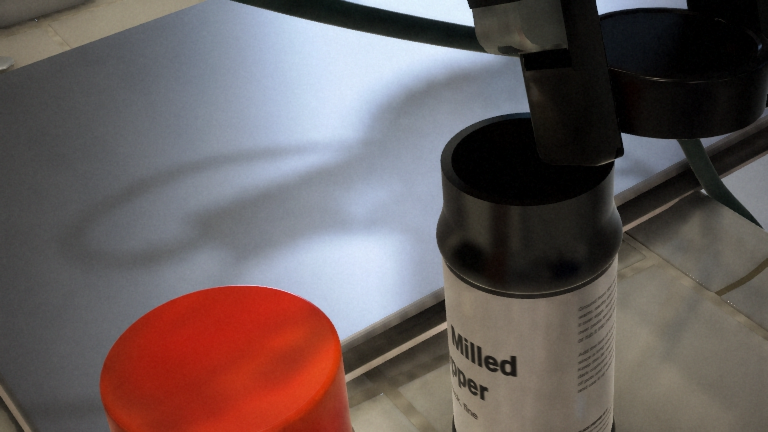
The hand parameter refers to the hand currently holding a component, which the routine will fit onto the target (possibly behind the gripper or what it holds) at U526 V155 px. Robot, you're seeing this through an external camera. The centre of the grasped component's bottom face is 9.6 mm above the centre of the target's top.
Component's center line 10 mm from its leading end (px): (667, 56)
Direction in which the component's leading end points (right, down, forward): [0.02, 0.87, 0.50]
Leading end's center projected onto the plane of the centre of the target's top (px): (661, 133)
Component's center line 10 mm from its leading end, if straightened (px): (665, 58)

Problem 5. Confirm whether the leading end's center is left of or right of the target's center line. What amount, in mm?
30.6 mm right

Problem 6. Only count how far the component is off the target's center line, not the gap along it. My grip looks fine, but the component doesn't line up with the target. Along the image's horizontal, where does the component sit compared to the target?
To the right of it.

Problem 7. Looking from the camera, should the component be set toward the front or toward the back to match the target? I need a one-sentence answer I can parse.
It should be set toward the front.

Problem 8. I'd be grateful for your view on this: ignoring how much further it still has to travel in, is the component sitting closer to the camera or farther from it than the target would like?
farther

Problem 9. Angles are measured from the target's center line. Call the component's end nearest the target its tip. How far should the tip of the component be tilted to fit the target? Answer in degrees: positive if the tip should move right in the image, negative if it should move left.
+2°

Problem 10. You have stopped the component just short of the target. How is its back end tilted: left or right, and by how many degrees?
Right, 2°

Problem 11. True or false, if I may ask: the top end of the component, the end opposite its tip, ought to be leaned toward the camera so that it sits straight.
True
